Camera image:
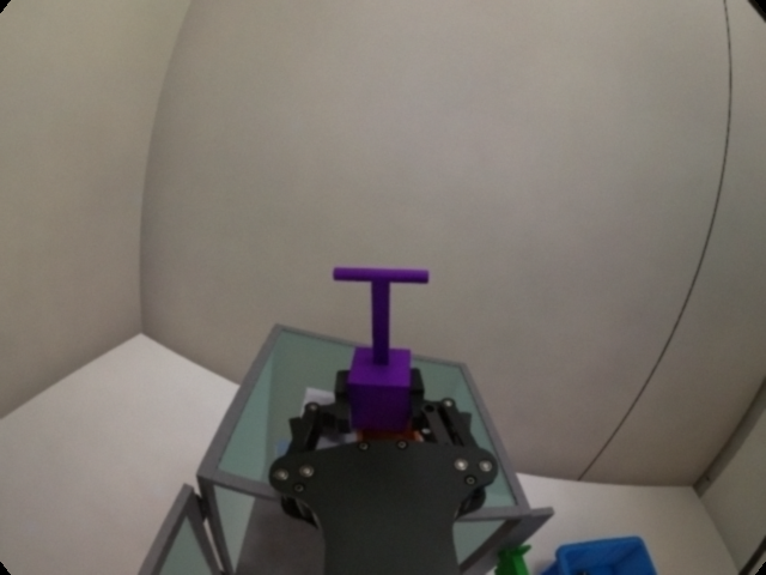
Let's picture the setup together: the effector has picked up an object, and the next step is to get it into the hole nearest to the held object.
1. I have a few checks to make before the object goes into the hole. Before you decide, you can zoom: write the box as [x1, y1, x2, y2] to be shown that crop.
[240, 190, 500, 450]
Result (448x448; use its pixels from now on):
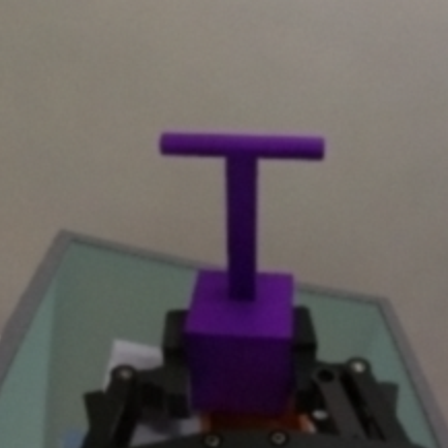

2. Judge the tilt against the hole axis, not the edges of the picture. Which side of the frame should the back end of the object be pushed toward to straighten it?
Right

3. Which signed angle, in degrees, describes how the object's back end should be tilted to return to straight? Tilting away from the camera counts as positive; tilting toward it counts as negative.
+10°

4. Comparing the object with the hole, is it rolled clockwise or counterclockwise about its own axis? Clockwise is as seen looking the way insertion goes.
Clockwise

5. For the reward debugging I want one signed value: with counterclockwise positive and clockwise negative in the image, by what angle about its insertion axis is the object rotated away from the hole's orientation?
-7°

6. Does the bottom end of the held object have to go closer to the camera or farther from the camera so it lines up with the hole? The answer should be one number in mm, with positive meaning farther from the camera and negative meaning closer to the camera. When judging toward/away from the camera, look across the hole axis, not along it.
-5.4

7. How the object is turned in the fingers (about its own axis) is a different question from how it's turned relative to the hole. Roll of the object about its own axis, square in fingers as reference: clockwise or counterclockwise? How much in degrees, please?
8° clockwise

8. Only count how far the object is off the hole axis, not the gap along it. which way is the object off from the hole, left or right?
left

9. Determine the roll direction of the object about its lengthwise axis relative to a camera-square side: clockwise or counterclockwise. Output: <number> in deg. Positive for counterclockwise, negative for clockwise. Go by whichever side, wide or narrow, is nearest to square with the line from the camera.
-5

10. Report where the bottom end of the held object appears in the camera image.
x=242, y=379

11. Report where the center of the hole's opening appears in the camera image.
x=255, y=410

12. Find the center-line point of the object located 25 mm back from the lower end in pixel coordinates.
x=241, y=323

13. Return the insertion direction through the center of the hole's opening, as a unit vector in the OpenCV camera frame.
[-0.25, 0.91, 0.32]

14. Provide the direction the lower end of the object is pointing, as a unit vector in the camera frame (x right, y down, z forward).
[0.00, 0.90, 0.43]

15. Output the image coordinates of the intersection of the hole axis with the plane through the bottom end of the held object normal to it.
x=260, y=396

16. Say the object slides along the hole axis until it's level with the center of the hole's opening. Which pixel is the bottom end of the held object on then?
x=237, y=393

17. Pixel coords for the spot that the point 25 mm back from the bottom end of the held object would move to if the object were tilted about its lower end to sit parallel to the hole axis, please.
x=262, y=320
